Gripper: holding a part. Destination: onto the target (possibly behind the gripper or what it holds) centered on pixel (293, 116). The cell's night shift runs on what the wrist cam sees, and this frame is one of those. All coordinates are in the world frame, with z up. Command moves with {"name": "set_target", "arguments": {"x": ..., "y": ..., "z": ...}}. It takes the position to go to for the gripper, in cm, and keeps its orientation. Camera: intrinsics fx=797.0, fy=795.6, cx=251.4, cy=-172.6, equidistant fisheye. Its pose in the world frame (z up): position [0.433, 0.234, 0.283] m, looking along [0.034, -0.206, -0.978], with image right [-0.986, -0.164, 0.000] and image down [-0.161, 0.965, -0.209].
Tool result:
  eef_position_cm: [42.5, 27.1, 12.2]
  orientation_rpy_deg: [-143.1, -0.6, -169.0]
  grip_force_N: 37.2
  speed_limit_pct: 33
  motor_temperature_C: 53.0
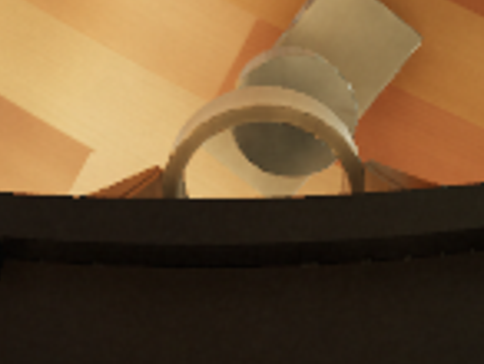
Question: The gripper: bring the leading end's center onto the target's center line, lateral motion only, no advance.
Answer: {"name": "set_target", "arguments": {"x": 42.0, "y": 25.9, "z": 12.2}}

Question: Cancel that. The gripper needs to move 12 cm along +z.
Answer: {"name": "set_target", "arguments": {"x": 42.5, "y": 27.1, "z": 24.2}}
